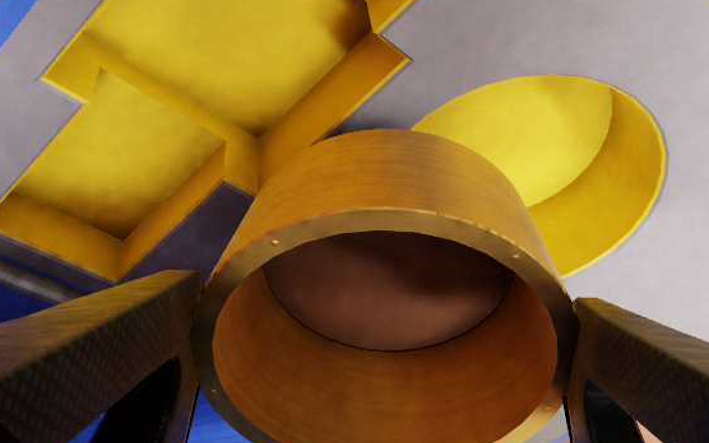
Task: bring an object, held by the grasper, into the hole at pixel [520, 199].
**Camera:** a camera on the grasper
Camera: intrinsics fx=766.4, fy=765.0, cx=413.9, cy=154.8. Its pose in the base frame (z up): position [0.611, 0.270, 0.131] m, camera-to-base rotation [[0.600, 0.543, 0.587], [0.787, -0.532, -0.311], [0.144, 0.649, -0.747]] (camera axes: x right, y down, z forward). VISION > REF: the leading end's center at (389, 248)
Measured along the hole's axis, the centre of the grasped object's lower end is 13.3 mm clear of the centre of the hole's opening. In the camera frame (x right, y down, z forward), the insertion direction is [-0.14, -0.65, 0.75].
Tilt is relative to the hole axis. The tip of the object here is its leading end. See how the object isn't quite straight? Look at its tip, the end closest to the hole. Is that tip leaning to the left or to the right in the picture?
Right
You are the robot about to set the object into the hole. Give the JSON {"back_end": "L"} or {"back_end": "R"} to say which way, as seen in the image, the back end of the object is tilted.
{"back_end": "L"}
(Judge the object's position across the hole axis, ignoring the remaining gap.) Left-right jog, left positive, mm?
-25.8 mm
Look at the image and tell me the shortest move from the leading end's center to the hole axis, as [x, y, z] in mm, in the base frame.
[20.3, 19.0, 0.0]
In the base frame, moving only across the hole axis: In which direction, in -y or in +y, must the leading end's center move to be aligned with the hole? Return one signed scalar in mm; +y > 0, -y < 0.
+19.0
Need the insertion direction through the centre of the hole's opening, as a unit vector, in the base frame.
[0.00, 0.00, -1.00]
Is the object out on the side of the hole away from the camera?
No
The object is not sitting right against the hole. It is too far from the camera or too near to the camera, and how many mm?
Too near to the camera, by 10.4 mm.
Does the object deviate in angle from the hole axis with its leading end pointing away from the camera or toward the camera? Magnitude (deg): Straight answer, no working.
9° away
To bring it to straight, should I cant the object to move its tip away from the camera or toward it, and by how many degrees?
Tip toward the camera, 9°
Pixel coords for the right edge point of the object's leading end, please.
(531, 222)
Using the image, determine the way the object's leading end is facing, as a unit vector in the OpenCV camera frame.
[0.00, -0.55, 0.83]
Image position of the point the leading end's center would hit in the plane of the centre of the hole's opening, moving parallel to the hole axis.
(381, 196)
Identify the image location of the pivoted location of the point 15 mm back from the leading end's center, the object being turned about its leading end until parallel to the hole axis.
(401, 317)
